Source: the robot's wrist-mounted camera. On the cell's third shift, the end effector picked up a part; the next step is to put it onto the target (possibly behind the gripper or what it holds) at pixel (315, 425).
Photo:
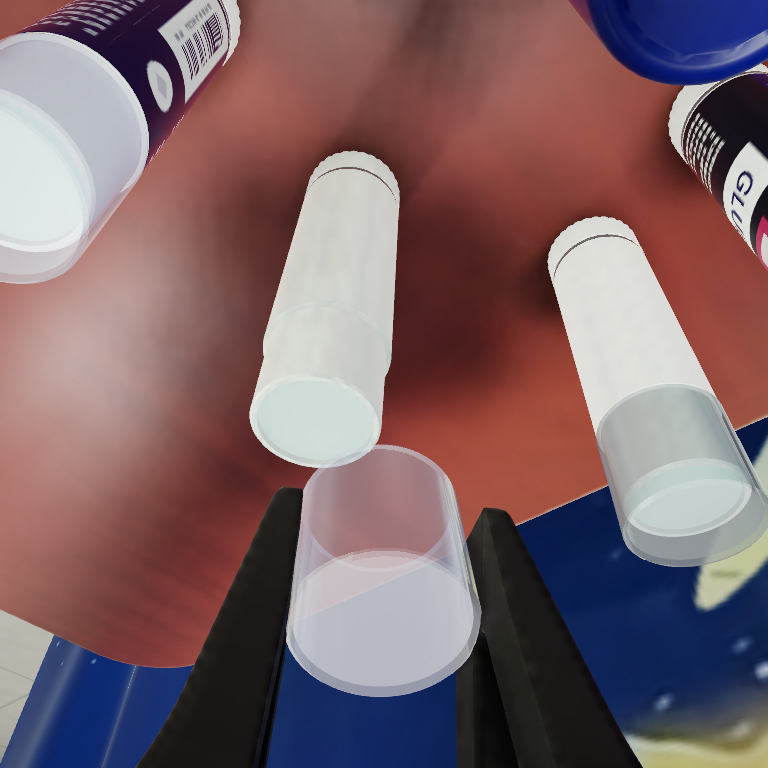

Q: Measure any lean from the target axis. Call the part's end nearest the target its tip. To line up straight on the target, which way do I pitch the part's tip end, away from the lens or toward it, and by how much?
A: Toward the lens, 16°
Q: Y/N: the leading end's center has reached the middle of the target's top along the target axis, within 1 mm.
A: no
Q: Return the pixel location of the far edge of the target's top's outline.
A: (312, 469)
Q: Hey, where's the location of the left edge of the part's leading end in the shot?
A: (299, 505)
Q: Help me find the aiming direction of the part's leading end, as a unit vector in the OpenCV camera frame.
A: [-0.03, -0.43, 0.90]
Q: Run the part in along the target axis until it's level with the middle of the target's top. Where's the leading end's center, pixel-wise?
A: (382, 449)
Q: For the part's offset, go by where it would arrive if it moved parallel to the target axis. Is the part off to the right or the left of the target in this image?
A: The right
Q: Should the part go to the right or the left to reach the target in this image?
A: The left
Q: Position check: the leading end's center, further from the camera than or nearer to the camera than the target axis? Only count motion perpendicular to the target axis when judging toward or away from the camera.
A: further
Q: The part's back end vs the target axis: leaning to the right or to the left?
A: right
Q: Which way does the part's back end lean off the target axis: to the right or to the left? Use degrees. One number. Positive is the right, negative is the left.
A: 2
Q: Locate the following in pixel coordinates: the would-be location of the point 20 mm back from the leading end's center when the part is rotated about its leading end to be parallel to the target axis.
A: (372, 629)
